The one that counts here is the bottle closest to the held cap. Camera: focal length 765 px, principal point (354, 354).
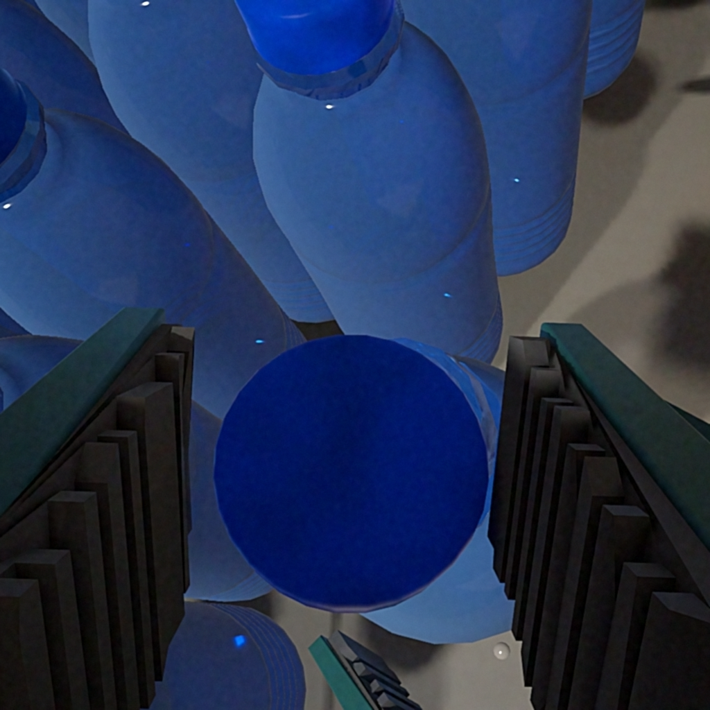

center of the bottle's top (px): (390, 421)
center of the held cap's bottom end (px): (350, 482)
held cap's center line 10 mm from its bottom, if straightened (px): (329, 466)
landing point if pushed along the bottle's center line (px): (368, 497)
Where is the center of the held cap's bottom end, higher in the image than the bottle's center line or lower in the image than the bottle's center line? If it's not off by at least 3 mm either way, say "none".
lower
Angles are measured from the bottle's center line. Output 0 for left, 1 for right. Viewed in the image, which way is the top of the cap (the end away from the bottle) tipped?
1
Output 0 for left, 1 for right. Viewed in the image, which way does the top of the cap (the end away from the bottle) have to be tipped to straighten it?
0
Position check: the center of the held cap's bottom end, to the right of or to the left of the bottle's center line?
left
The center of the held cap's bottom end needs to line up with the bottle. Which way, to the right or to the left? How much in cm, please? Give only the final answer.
right, 0.30 cm
